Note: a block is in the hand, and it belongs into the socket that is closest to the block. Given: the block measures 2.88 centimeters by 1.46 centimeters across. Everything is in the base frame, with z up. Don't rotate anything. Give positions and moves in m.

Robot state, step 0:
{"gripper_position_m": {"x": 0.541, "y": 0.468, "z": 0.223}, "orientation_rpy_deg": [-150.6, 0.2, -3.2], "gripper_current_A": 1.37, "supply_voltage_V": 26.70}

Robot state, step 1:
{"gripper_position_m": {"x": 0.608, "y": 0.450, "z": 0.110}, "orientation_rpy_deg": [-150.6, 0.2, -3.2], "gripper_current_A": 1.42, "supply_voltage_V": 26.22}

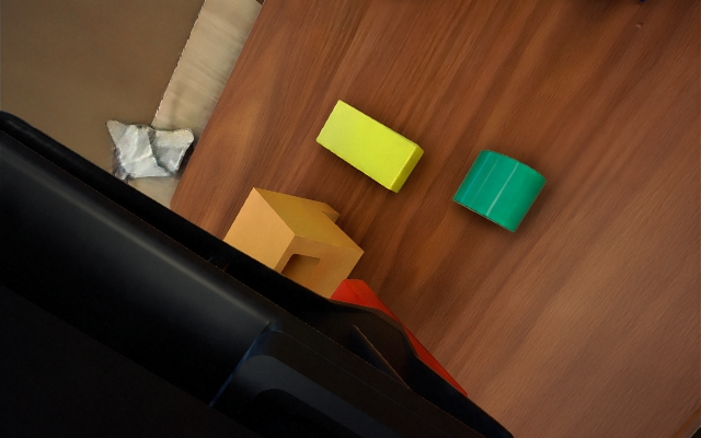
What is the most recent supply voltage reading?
26.22 V

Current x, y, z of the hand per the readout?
{"x": 0.608, "y": 0.450, "z": 0.110}
